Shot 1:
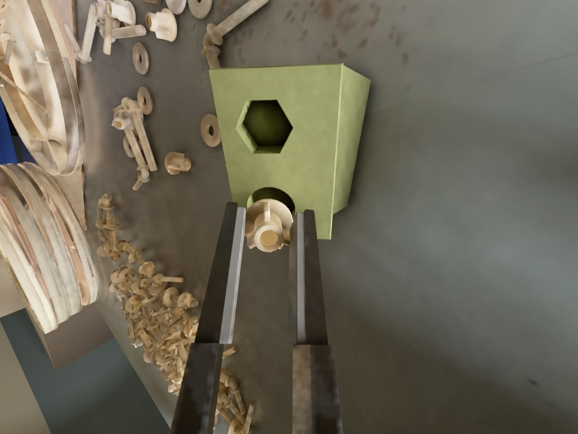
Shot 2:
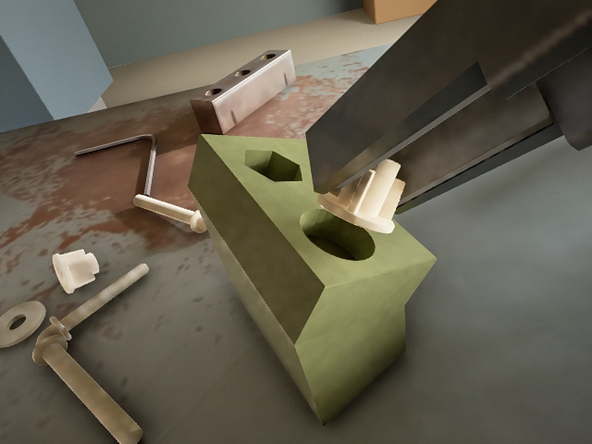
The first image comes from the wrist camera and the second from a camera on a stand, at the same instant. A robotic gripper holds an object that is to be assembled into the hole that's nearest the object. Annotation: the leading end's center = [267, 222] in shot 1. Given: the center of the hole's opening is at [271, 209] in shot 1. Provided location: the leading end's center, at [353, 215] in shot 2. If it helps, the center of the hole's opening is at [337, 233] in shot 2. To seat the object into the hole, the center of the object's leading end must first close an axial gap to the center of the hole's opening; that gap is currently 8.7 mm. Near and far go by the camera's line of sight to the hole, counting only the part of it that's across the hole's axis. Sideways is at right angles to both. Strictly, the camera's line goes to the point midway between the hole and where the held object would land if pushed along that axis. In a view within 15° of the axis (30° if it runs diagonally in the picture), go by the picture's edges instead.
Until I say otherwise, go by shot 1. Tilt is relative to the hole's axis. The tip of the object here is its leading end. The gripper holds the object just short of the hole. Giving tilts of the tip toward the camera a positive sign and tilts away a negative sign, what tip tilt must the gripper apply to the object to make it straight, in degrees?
+15°
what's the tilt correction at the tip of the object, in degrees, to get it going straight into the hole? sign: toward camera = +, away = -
+15°
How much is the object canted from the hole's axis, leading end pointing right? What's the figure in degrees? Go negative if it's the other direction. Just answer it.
-7
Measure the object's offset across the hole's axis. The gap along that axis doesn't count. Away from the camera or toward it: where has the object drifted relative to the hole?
Away from it
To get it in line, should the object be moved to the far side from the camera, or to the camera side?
To the camera side, 2.3 mm.
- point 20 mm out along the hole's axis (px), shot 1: [263, 232]
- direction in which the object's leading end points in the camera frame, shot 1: [-0.10, -0.35, 0.93]
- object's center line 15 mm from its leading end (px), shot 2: [375, 167]
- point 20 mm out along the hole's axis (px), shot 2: [365, 178]
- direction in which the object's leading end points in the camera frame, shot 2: [-0.37, 0.89, 0.25]
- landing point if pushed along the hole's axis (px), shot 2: [341, 238]
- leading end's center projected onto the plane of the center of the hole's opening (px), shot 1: [270, 213]
